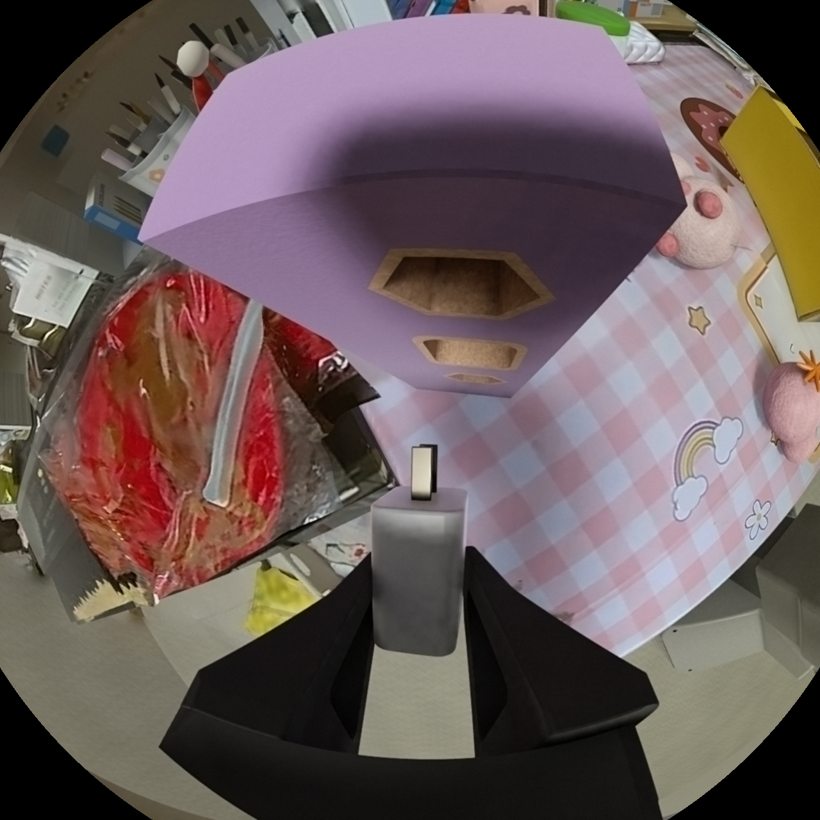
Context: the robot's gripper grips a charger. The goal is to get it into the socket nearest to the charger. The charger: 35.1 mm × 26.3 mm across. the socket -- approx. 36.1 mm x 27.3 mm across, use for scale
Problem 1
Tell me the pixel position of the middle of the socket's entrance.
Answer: (471, 355)
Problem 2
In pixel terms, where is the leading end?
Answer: (425, 445)
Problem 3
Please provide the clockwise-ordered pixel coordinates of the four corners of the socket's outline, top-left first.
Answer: (419, 338), (519, 346), (509, 369), (437, 362)
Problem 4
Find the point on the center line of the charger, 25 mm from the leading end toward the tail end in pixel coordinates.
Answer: (424, 523)
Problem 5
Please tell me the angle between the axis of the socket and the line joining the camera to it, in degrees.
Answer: 78
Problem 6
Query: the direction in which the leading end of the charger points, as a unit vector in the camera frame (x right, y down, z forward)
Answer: [0.01, -1.00, 0.05]
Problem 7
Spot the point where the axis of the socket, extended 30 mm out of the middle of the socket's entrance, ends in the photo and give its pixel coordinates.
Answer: (461, 449)
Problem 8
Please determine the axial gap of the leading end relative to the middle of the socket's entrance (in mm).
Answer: 30
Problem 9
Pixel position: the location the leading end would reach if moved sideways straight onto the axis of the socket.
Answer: (461, 448)
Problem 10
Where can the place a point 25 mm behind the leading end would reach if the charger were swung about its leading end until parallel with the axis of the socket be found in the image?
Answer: (416, 522)
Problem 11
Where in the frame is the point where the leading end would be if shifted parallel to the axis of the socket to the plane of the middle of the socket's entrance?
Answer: (436, 349)
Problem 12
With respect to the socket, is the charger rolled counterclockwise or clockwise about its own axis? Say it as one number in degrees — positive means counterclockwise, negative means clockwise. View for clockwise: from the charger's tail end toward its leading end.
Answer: 0
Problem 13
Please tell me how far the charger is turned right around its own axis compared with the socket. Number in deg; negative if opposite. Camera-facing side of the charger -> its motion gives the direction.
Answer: 0
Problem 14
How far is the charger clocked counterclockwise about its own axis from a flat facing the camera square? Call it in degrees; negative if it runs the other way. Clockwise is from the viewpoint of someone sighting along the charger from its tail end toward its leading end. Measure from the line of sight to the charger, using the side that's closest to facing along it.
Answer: 9
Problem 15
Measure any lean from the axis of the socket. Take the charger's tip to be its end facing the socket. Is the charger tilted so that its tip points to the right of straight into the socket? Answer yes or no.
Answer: no
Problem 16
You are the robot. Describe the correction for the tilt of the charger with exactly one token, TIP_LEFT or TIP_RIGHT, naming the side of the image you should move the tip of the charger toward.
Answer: TIP_RIGHT
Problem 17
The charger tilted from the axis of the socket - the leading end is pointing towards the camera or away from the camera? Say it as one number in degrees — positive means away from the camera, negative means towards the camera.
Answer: 1
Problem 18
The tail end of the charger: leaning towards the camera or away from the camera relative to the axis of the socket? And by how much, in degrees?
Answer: 1 degree towards
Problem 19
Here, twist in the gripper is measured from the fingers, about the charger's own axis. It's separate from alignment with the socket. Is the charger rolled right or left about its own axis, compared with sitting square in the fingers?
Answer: Left
